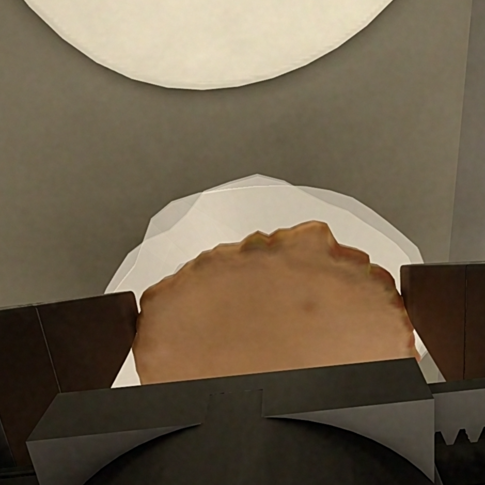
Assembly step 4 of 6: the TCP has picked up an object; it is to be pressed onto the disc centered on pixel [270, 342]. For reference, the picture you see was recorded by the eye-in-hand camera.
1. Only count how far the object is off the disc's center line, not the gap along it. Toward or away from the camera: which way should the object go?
Away from the camera

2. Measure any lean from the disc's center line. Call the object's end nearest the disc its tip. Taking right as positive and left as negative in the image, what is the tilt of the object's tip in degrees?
6°

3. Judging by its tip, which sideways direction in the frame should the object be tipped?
Left
